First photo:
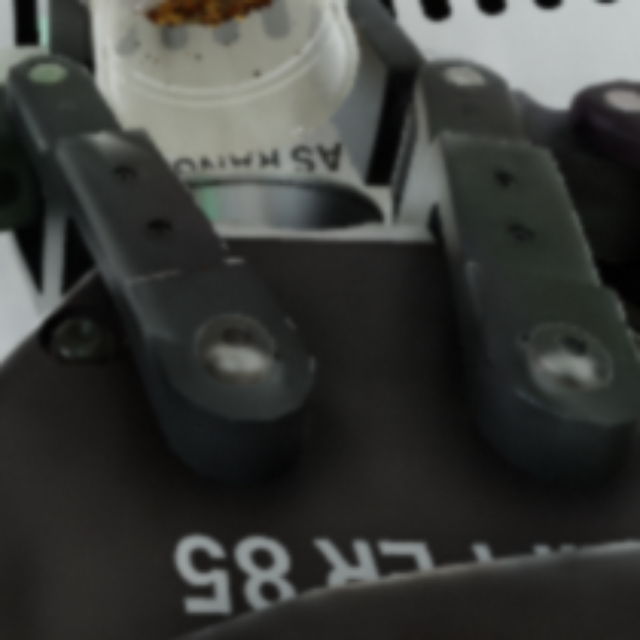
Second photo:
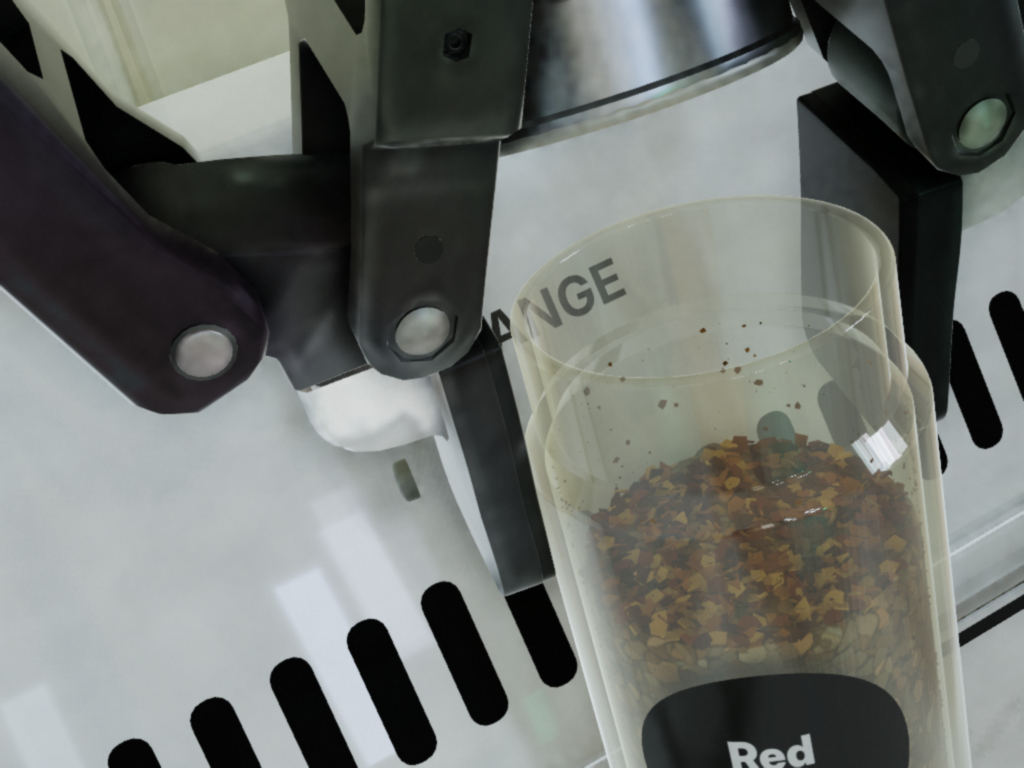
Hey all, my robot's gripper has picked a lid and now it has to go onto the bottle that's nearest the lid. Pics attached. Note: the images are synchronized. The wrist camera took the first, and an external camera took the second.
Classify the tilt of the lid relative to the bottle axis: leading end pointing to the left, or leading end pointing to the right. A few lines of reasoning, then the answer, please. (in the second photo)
Leading end at (594, 101)
10 mm back along its center line: (567, 10)
If it were straight, that would be at (574, 12)
The difference has a component of 7.1 px to the left
At about 9.55 px/mm, that's 7.1 / 9.55 = 0.7 mm
Its back end leans asin(0.7 / 10) = 4° that way, so its leading end points to the right
=> right
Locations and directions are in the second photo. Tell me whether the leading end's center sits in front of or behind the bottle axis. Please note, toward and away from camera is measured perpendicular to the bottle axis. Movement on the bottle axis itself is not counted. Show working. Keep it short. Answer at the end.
The second photo: leading end at (594, 101), bottle at (696, 280)
The first photo: leading end at (226, 233), bottle at (226, 75)
Let g be the gap along the axis, d the offset away from the second photo's camera, and s the offset to the right in the second photo
s ≈ -6.7 mm
In the second photo it looks 21.0 mm out along the axis: 0.89 g + 0.46 d + 0.01 s = 21.0
In the first photo it looks -4.8 mm across the axis (right is positive): -0.54 d - 0.84 s = -4.8
Solving: g = 13.7 mm, d = 19.3 mm
=> behind
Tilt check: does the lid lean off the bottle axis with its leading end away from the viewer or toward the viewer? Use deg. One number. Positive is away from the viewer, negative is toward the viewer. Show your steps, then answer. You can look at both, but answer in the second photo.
If it were straight, the lid would be seen about 70° from end-on
It's seen about 83° from end-on
Its back end leans 83 - 70 = 13° away from the viewer, so its leading end points toward the viewer
=> -13
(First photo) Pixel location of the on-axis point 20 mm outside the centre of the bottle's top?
(247, 178)
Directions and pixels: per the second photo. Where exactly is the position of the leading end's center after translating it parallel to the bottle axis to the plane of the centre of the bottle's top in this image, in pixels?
(619, 216)
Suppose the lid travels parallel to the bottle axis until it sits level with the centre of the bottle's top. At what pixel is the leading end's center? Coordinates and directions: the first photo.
(214, 164)
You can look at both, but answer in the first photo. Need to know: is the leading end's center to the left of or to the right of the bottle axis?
left
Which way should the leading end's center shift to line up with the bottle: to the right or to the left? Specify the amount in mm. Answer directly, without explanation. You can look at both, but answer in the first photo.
4.4 mm right
